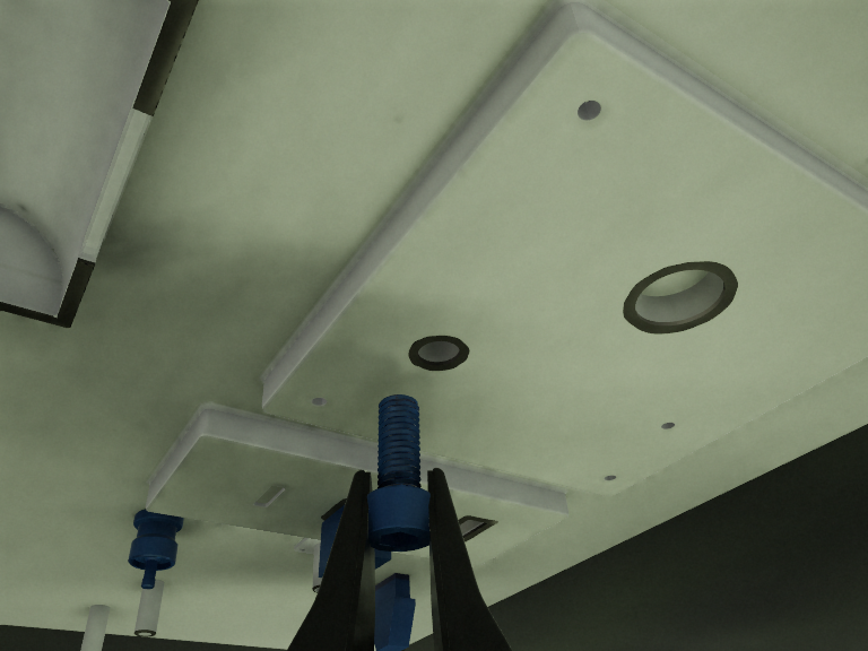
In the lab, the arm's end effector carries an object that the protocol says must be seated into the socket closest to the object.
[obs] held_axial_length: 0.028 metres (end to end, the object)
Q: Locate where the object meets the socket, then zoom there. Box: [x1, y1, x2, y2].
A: [320, 290, 640, 610]
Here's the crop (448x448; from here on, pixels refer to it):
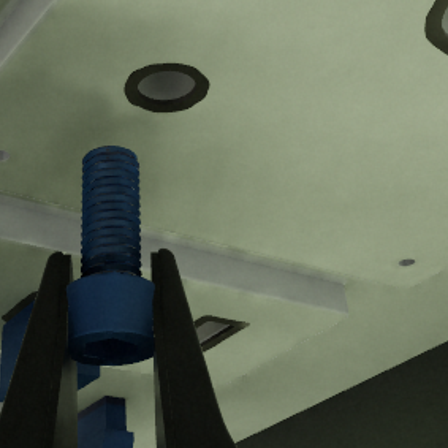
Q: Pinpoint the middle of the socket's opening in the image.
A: (166, 88)
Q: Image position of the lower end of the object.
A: (110, 160)
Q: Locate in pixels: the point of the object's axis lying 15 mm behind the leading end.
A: (111, 255)
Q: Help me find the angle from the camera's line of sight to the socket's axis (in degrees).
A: 55
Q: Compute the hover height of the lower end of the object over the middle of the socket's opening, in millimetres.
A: 9.8
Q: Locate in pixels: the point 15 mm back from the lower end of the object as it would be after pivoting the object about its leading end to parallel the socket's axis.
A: (114, 254)
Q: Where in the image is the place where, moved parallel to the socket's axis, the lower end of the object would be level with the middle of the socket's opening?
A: (108, 104)
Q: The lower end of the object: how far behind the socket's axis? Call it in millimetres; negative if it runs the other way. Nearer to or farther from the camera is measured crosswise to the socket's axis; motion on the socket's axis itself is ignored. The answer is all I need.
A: 3.4
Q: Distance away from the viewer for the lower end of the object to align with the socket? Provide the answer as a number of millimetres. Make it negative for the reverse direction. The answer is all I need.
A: -3.4
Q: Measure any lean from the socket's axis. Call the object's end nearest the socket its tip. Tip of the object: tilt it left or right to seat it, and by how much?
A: Left by 2°
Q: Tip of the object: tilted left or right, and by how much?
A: Right by 2°
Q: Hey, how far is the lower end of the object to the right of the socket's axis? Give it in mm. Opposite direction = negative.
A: -8.8
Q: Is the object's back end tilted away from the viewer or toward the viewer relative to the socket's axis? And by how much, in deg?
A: 1 degree away
